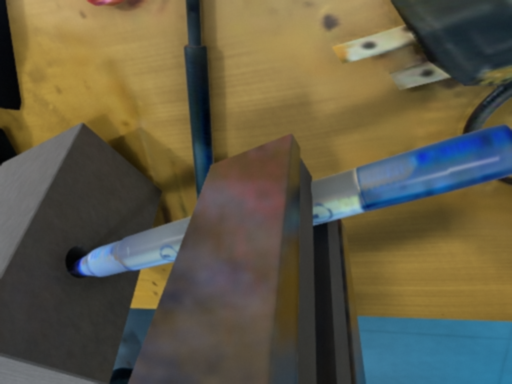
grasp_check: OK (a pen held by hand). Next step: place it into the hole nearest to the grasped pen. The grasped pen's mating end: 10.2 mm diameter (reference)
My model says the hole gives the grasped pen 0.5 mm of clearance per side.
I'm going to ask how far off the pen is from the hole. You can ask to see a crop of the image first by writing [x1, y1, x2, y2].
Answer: [0, 200, 160, 360]
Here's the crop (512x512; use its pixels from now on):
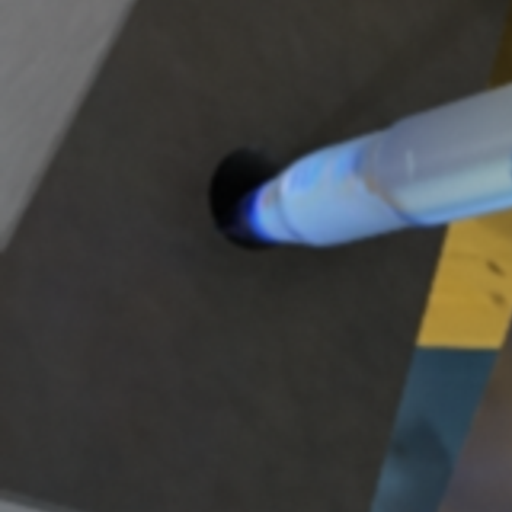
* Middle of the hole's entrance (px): [257, 197]
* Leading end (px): [216, 228]
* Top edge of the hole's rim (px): [245, 146]
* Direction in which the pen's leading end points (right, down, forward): [-0.87, 0.27, 0.42]
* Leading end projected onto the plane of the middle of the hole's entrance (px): [212, 229]
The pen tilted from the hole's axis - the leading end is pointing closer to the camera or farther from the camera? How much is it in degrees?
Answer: 1° farther
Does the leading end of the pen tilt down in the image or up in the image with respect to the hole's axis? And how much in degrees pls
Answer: 0°
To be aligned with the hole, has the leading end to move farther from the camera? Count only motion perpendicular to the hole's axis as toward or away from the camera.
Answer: Yes
